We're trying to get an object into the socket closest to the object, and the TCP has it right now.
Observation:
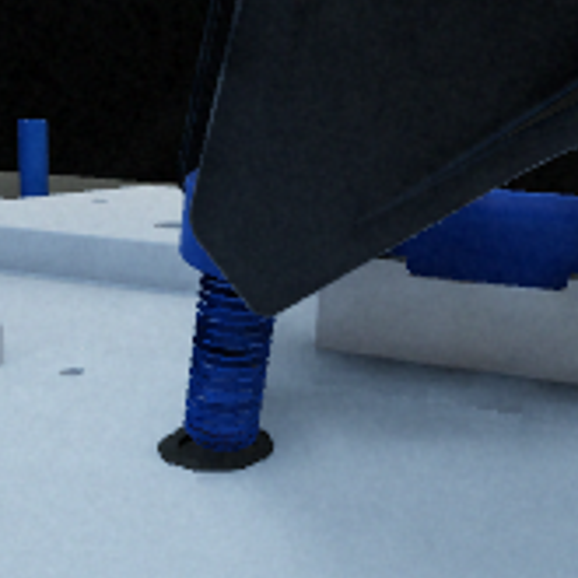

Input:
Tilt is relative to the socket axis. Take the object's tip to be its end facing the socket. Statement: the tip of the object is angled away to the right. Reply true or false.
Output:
false
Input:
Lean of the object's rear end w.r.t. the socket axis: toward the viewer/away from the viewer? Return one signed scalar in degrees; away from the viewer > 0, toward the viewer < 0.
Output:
-10
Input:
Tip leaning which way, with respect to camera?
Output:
Away from the camera.
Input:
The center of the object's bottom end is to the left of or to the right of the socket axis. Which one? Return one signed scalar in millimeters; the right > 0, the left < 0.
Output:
0.3
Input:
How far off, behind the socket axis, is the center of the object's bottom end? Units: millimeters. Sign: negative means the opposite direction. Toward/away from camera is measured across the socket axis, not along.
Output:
0.1
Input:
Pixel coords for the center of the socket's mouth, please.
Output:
(217, 444)
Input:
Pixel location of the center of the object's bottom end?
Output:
(220, 430)
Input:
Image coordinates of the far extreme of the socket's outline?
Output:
(217, 428)
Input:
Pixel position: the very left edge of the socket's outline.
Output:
(176, 445)
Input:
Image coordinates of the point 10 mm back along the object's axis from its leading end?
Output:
(231, 350)
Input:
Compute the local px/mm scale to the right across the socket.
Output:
9.1
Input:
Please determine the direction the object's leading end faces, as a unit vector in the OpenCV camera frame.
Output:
[-0.16, 0.93, 0.34]
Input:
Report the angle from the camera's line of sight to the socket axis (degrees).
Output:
65
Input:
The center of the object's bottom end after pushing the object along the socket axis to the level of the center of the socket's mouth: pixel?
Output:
(220, 444)
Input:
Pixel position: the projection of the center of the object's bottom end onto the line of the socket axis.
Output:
(217, 430)
